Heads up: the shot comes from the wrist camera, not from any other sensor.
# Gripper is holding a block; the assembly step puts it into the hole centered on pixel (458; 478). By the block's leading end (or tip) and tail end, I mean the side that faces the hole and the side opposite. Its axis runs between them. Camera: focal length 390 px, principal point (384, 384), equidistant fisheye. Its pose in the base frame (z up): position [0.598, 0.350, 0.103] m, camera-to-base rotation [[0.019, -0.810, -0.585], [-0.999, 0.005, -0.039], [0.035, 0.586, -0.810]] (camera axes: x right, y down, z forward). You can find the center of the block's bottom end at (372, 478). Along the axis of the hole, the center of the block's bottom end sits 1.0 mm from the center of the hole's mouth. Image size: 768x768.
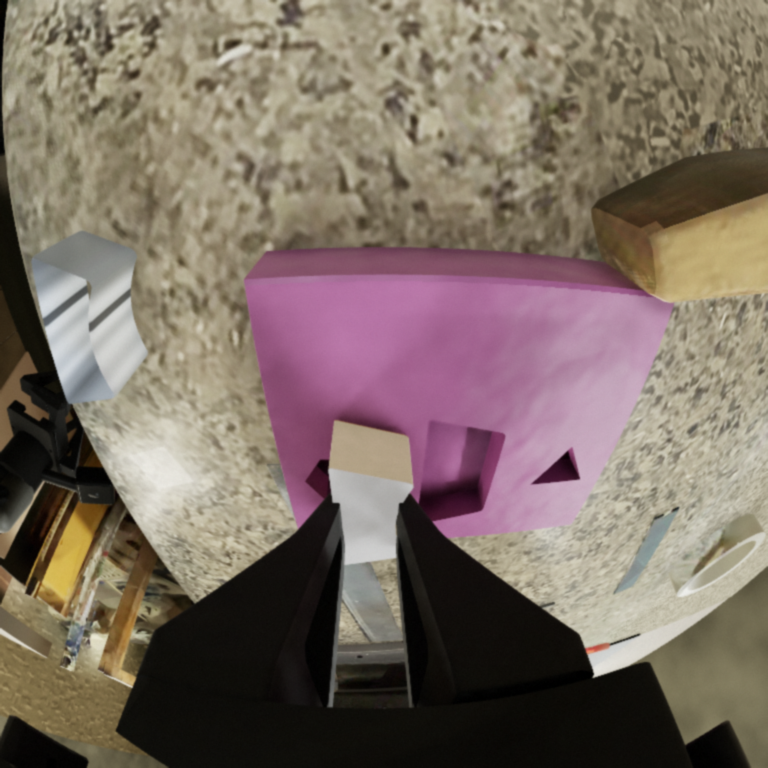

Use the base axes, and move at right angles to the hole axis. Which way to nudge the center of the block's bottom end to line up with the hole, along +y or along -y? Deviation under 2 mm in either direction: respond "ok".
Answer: -y
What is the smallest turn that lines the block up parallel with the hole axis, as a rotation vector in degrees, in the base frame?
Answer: [1, 0, 0]
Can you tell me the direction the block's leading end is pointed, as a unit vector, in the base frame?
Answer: [-0.01, -0.02, -1.00]
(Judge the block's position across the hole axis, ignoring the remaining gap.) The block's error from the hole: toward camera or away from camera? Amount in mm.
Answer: Toward camera, 7 mm.
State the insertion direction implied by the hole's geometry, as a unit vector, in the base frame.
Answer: [0.00, 0.00, -1.00]
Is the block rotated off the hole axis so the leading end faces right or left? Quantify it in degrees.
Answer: 1 deg right
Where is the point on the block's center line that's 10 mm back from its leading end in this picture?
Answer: (372, 503)
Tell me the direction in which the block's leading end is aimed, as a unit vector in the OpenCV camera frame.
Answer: [-0.02, -0.58, 0.82]
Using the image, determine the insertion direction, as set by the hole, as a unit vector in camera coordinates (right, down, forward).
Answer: [-0.03, -0.59, 0.81]
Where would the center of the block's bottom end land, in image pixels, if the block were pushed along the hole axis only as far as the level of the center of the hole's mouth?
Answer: (372, 475)
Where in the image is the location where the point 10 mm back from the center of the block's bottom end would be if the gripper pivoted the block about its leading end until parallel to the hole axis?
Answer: (373, 503)
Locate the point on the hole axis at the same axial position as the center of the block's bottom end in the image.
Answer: (458, 480)
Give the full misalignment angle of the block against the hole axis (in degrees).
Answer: 1
